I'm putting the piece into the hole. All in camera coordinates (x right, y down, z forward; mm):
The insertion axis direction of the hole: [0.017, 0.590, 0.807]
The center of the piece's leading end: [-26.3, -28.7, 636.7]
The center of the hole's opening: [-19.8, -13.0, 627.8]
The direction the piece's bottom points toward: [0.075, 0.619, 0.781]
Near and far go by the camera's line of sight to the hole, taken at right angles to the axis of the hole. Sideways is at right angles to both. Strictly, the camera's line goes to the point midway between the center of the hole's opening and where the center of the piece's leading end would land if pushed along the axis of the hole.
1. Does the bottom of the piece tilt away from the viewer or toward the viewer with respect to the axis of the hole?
Toward
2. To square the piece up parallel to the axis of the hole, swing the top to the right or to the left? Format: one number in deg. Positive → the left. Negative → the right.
-3
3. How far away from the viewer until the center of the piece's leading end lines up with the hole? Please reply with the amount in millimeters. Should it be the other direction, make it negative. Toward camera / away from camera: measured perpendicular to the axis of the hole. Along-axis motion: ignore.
-18
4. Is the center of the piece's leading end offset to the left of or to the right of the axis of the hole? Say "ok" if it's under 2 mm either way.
Left
